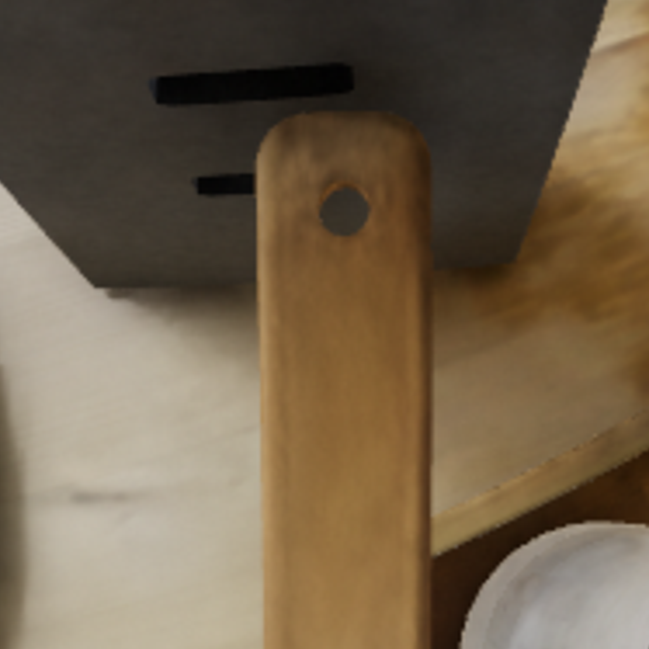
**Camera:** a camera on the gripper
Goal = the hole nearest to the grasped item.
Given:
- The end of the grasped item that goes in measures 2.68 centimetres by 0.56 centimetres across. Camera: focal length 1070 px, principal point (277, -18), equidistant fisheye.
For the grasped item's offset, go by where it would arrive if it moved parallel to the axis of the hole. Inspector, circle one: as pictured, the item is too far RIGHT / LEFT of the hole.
Right
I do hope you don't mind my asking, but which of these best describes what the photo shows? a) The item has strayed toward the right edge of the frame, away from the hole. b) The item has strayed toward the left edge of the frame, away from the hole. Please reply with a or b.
a
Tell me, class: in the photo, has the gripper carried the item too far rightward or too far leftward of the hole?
It has carried it too far rightward.
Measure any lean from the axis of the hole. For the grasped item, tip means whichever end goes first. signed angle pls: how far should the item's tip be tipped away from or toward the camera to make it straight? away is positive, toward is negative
+8°
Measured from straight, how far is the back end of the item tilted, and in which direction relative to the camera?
8°, away from the camera
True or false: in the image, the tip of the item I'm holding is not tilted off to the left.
True
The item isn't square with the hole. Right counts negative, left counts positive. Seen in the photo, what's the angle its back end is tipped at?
3°
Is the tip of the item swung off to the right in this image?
Yes.
